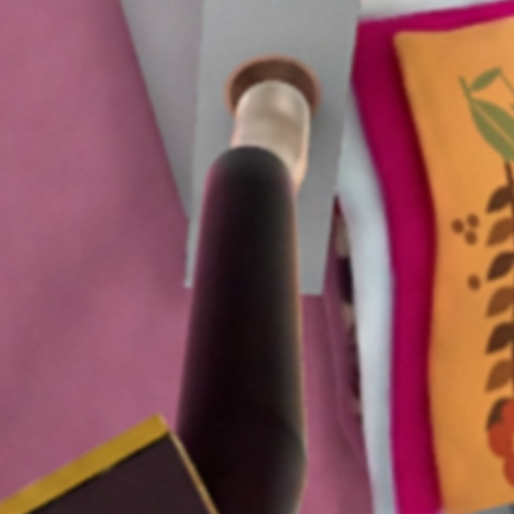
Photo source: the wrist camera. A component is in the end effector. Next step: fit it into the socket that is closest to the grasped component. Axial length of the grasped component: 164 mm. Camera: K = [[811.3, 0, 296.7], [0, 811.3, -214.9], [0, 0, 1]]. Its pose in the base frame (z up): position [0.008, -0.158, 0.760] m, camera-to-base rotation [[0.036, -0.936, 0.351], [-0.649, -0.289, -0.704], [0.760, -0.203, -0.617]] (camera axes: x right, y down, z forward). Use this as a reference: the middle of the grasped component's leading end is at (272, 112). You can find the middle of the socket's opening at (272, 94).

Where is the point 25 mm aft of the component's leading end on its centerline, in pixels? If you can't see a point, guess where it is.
(271, 155)

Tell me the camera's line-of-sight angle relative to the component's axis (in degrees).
28

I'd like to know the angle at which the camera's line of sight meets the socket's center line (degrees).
39

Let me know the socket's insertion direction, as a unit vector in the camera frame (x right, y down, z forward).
[-0.01, -0.31, 0.95]

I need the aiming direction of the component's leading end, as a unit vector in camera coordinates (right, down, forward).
[-0.02, -0.10, 1.00]

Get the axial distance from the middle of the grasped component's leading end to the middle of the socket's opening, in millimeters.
8.3

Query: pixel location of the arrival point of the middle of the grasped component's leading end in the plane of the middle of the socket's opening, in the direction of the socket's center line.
(273, 95)

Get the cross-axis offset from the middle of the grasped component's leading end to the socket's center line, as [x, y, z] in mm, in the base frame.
[0.3, 0.2, 0.1]

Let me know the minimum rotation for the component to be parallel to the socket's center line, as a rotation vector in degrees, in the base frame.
[0, -8, 9]

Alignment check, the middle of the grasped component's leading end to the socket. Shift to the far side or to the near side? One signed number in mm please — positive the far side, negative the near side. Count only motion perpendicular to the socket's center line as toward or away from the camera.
-0.3

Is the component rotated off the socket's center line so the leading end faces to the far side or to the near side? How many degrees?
12° to the far side

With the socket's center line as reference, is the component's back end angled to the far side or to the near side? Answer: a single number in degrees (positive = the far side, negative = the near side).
-12

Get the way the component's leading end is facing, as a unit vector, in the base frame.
[0.44, -0.66, -0.61]
